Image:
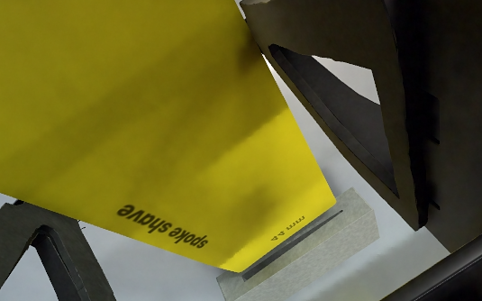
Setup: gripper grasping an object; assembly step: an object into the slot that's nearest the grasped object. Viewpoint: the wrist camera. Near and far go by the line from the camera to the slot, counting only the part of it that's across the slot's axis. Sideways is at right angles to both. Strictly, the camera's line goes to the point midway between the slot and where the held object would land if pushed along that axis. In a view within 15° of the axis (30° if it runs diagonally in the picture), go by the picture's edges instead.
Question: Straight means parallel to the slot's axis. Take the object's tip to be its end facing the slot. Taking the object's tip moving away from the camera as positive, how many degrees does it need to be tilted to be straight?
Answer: -9°
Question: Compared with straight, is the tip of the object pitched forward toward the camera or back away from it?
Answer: The tip is pitched back away from the camera.
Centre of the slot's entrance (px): (291,243)
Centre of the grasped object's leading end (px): (287,238)
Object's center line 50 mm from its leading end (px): (255,212)
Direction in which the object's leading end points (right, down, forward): [0.36, 0.31, 0.88]
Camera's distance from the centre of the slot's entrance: 21.1 cm
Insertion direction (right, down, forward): [0.36, 0.48, 0.80]
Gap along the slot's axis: 8.6 mm
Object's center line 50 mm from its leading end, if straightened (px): (255,195)
